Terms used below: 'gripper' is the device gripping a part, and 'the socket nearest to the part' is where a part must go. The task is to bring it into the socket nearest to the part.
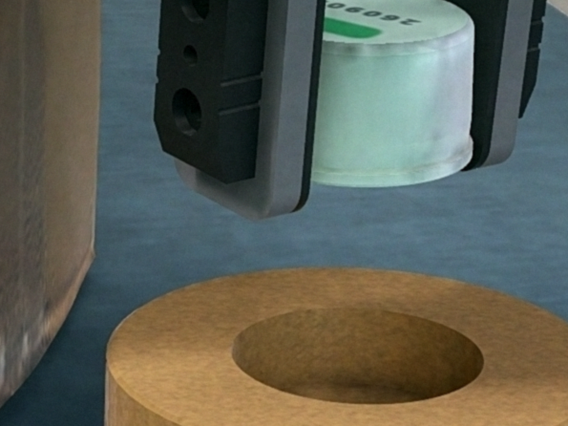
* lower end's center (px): (353, 150)
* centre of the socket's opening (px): (357, 354)
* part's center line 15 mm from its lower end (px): (358, 49)
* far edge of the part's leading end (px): (355, 115)
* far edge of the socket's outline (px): (359, 308)
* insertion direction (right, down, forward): [-0.05, 0.94, 0.34]
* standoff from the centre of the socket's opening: 30.3 mm
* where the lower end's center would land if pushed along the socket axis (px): (343, 348)
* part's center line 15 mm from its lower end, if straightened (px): (358, 49)

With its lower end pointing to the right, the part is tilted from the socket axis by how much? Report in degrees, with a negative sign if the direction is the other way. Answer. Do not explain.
0

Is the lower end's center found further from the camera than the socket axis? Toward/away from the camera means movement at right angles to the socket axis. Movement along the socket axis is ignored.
yes

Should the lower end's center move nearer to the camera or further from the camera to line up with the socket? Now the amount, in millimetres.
nearer, 2.0 mm

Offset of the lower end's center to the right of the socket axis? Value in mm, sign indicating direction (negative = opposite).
-2.1

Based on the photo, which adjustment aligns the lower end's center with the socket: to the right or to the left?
right

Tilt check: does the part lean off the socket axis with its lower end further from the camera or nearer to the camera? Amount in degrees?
nearer, 1°

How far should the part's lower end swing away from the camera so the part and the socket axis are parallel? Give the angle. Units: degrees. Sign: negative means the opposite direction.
1
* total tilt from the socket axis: 1°
